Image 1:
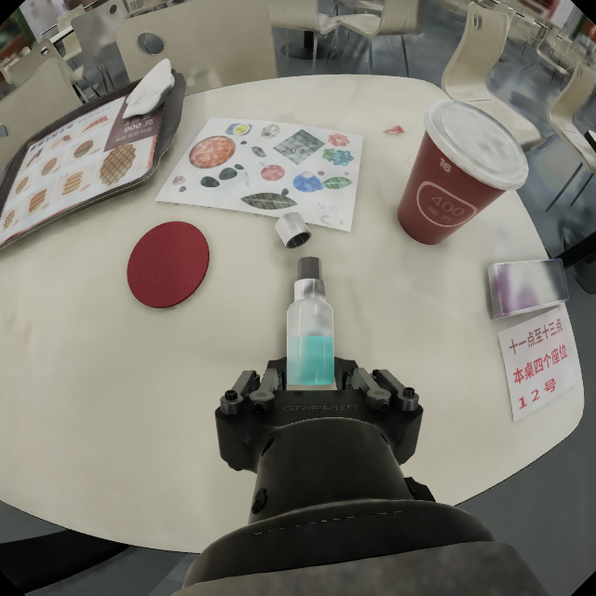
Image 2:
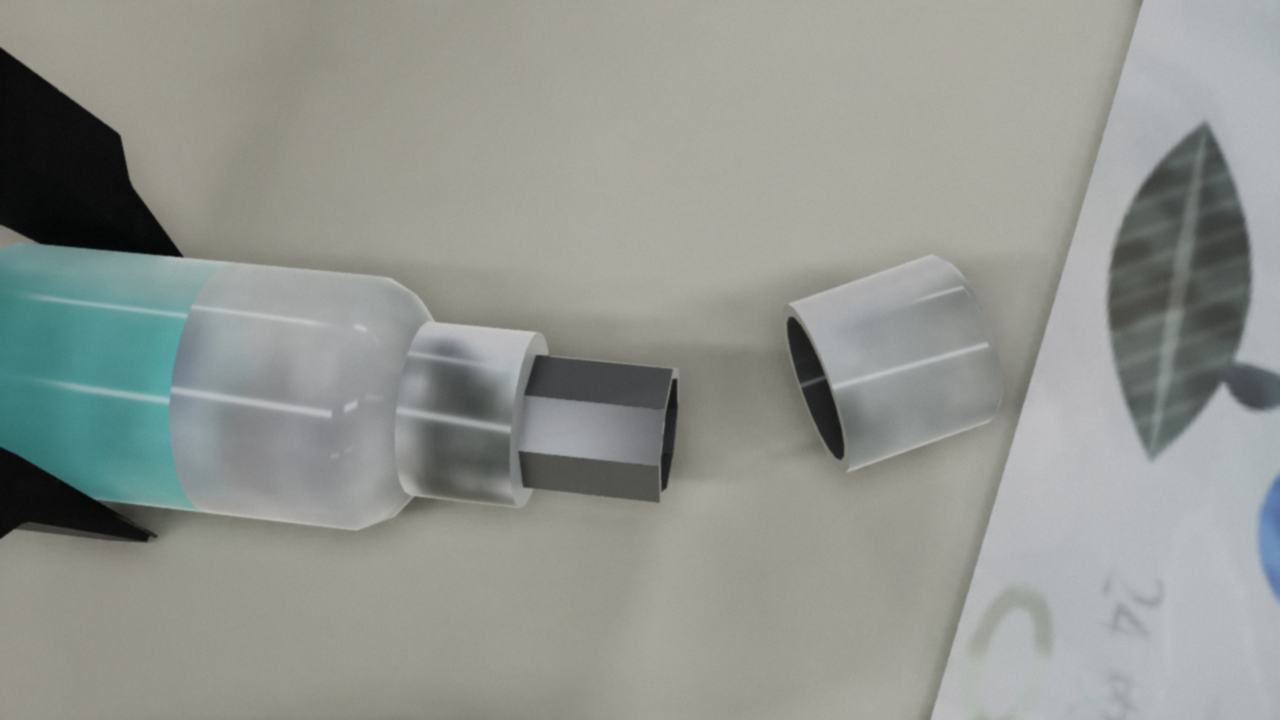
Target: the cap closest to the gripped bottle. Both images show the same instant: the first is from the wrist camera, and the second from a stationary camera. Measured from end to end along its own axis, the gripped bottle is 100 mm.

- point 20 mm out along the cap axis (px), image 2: (680, 435)
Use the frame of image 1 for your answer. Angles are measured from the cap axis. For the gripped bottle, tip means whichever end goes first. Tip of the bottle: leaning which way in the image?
Right
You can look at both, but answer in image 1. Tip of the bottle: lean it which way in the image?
Left
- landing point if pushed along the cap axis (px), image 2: (812, 384)
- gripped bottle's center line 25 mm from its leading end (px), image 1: (310, 289)
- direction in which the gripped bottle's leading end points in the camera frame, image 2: [0.99, 0.10, -0.13]
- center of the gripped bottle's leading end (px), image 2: (669, 434)
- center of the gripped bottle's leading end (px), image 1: (309, 261)
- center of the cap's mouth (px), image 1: (298, 240)
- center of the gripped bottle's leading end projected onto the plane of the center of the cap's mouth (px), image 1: (298, 240)
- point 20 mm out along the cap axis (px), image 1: (309, 259)
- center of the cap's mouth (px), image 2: (814, 388)
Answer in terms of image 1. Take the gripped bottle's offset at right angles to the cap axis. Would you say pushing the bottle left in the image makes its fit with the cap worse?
Yes
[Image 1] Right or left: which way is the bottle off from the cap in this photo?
It's off to the left.
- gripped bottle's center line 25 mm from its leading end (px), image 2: (495, 415)
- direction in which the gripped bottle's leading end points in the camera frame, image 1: [0.00, -0.97, 0.26]
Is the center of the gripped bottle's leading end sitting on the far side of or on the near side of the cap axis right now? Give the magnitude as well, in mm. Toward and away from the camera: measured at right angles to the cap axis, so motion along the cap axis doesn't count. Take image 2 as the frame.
1 mm to the far side
